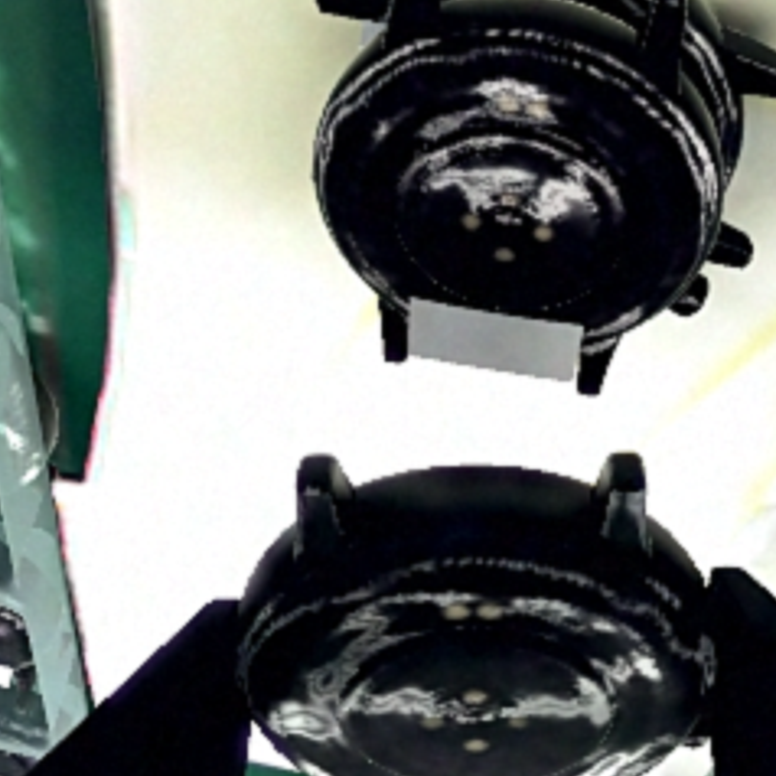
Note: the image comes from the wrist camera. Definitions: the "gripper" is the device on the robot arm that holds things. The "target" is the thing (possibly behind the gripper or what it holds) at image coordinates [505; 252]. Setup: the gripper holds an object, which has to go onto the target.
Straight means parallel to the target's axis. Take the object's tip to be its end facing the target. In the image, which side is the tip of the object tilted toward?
Left
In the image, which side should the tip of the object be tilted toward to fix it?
Right
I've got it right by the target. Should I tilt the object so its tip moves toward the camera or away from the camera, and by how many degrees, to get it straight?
Tip toward the camera, 5.5°
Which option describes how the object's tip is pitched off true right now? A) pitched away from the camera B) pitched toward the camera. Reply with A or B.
A
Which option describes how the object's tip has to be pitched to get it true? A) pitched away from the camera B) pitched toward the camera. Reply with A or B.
B
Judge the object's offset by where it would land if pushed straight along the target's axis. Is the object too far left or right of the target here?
right
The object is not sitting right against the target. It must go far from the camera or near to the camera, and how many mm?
Near to the camera, by 19 mm.
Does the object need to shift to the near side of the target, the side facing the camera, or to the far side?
near
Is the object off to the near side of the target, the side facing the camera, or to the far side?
far
